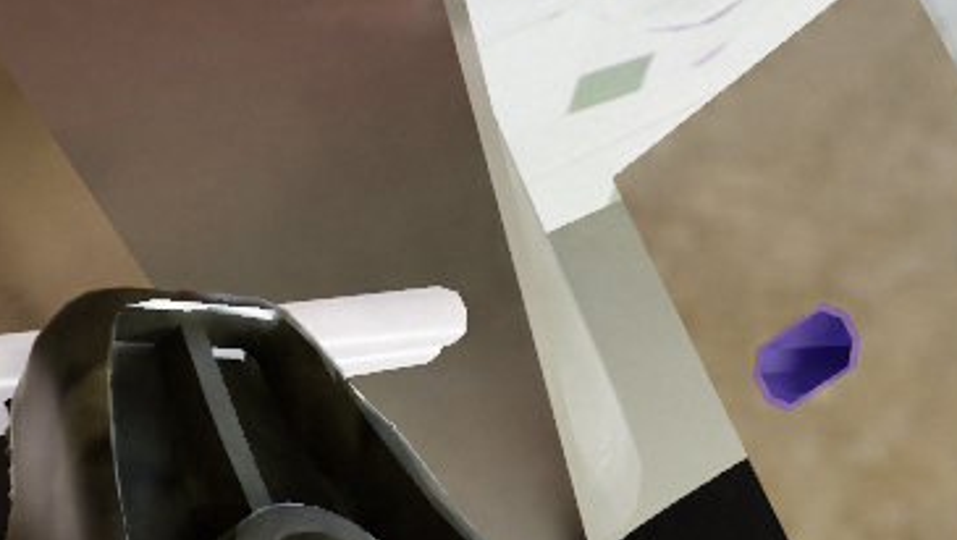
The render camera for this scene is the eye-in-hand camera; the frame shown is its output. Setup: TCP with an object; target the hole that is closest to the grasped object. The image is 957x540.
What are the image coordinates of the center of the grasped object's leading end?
(433, 324)

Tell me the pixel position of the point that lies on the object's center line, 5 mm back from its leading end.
(373, 333)

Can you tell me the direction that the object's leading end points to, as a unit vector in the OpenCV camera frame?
[0.70, -0.09, 0.71]

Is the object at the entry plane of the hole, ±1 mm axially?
No

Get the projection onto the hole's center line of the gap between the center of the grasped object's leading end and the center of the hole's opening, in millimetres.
32.1 mm

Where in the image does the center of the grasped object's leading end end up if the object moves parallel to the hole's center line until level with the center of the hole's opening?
(777, 314)

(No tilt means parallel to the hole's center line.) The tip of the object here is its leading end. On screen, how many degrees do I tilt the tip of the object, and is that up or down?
4°, down

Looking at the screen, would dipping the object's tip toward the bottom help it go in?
Yes

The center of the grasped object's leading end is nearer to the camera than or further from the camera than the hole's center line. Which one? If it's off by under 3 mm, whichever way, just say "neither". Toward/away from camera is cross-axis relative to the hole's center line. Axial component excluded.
neither

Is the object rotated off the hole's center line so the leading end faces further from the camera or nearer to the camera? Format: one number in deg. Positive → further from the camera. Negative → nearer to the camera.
+2

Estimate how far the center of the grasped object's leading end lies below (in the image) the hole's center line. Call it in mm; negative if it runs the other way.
-2.8

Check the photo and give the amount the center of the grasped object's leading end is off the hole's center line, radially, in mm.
3.4 mm
